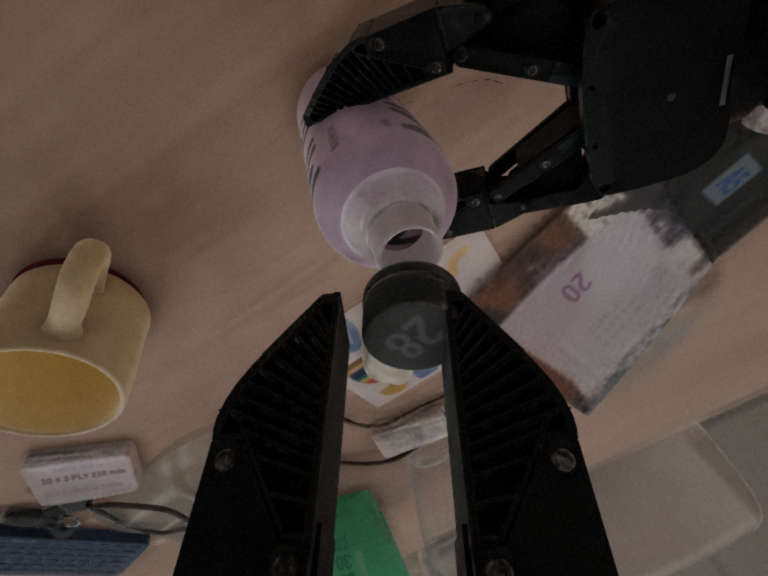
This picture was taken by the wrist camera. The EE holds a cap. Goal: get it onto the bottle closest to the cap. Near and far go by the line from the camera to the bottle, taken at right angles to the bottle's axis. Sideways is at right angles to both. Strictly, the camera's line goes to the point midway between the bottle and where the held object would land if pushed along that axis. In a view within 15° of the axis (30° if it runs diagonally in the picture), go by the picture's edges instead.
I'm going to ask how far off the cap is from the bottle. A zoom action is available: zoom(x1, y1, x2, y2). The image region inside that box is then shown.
zoom(290, 180, 460, 350)
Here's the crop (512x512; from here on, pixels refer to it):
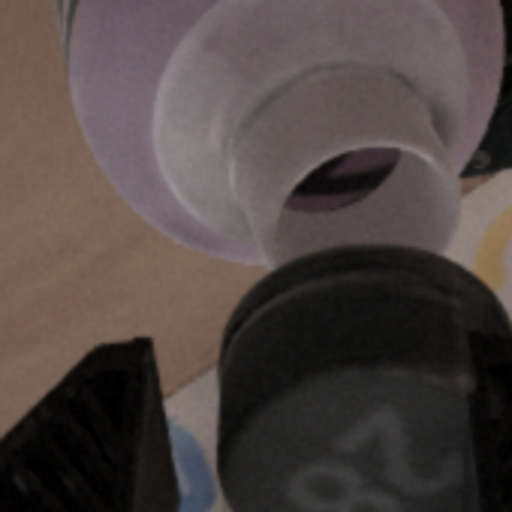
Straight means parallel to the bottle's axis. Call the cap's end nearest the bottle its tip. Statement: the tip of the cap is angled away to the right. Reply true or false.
true
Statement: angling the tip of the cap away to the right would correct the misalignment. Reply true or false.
false
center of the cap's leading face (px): [367, 357]
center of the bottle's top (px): [364, 226]
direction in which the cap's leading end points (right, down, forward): [0.02, -0.65, 0.76]
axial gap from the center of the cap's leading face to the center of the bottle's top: 22.1 mm
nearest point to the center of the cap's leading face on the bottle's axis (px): [420, 344]
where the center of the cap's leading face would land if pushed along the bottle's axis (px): [317, 237]
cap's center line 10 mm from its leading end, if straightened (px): [394, 423]
